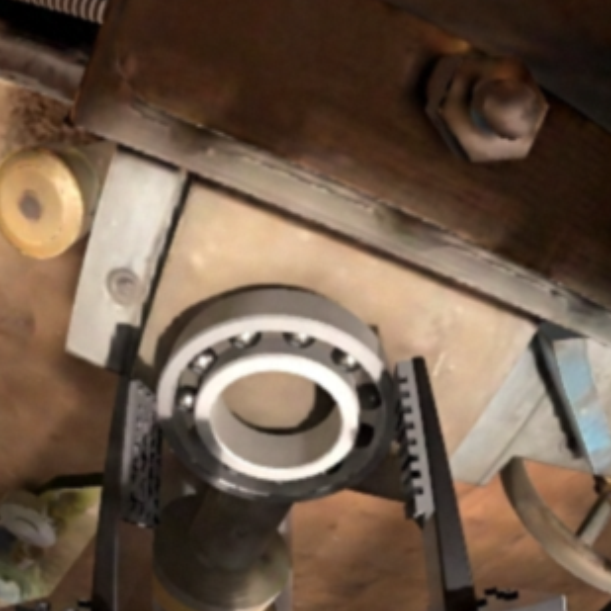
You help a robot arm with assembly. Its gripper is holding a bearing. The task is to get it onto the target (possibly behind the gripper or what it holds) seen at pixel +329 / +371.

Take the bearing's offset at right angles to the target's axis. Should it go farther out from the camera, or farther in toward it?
Farther in toward the camera, 4.0 mm.
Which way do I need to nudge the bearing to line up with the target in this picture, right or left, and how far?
Right, 15.7 mm
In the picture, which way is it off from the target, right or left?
left
